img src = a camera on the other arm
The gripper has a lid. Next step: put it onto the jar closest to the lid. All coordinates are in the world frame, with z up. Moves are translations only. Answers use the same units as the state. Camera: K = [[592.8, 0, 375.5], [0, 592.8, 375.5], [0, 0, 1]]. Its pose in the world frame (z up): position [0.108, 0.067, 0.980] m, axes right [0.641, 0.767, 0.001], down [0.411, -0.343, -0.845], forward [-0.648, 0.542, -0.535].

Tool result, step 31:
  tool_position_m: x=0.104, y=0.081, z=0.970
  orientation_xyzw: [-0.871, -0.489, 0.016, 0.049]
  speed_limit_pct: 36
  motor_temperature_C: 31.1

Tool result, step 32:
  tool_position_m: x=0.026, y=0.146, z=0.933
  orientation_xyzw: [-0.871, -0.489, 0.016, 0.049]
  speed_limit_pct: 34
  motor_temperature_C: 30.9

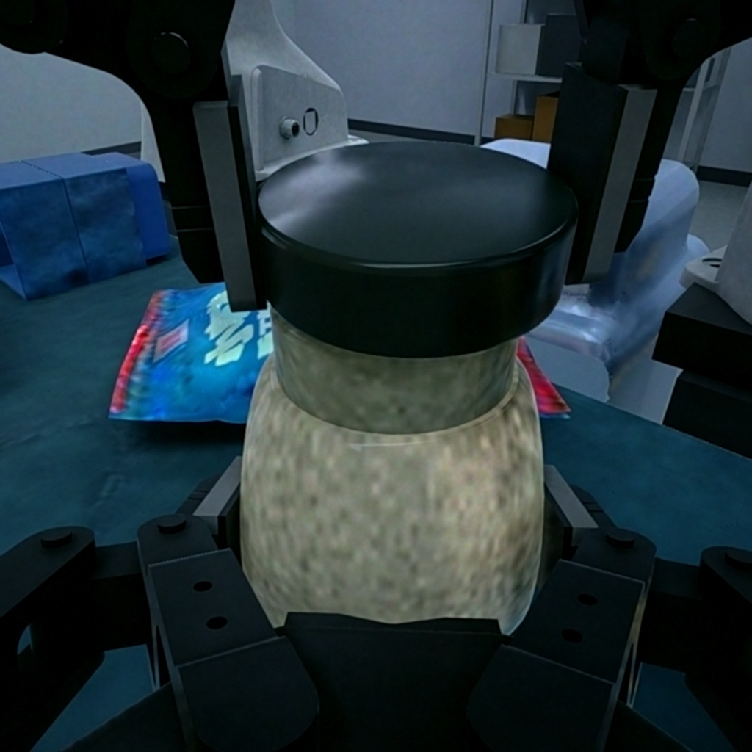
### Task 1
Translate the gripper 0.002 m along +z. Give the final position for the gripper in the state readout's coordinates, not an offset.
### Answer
x=0.026, y=0.146, z=0.935
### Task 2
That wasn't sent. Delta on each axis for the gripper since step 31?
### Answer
x=-0.078, y=0.065, z=-0.037
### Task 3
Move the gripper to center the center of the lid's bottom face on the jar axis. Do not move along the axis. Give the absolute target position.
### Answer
x=0.021, y=0.146, z=0.933
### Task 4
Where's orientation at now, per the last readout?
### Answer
[-0.871, -0.489, 0.016, 0.049]
